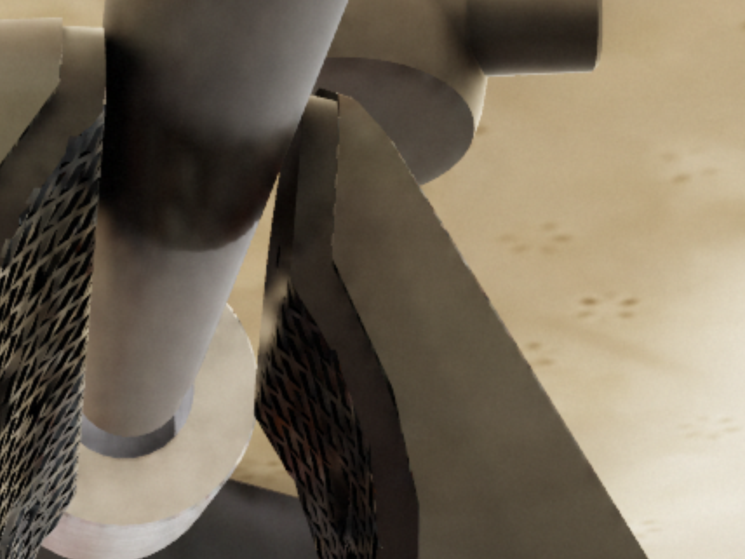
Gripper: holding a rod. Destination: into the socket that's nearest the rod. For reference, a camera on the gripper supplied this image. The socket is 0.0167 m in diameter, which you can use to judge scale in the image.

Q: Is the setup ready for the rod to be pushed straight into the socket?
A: Not yet. Shift the rod 2.5 mm up in the image. Then slide it straight in.
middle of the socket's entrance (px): (125, 387)
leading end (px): (129, 378)
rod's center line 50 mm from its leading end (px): (155, 271)
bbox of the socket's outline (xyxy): [55, 318, 194, 458]
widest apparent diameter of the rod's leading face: 116 px
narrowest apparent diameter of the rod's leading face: 114 px
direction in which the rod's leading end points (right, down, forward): [-0.11, 0.40, 0.91]
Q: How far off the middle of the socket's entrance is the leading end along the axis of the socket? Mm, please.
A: Can't tell exactly from nearly end-on: about 0 to 24 mm. A look from the side would settle it.
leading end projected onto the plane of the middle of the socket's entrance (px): (118, 408)
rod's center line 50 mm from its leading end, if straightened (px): (163, 276)
